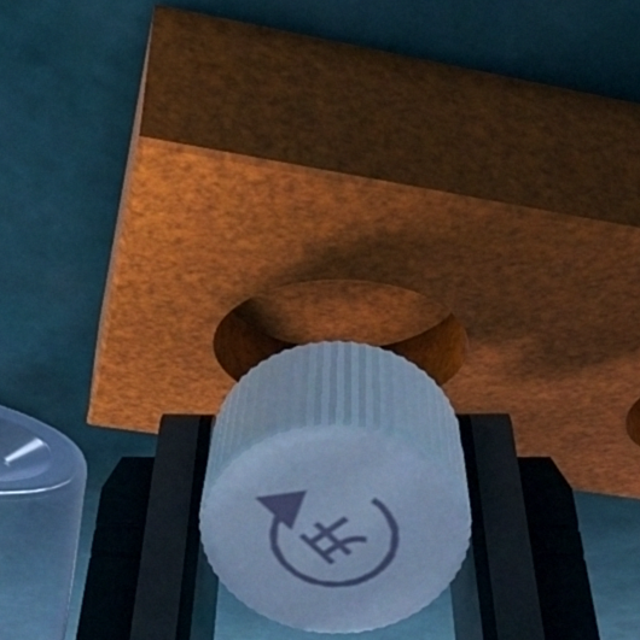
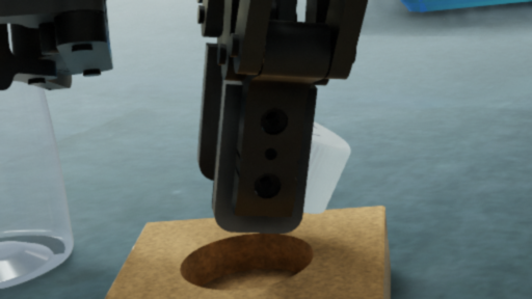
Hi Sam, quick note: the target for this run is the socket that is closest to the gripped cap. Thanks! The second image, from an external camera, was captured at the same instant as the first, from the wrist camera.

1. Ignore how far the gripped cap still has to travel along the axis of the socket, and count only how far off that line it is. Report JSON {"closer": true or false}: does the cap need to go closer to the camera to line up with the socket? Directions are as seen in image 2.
{"closer": true}

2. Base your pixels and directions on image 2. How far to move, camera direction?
1 mm toward the camera.

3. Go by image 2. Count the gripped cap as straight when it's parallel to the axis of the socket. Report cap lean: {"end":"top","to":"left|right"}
{"end":"top","to":"right"}

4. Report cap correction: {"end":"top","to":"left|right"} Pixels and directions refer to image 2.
{"end":"top","to":"left"}

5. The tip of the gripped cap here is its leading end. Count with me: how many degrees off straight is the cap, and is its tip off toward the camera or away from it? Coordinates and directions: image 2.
4 degrees, toward the camera.

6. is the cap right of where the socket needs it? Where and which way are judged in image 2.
yes

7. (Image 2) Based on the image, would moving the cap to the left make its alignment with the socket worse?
No
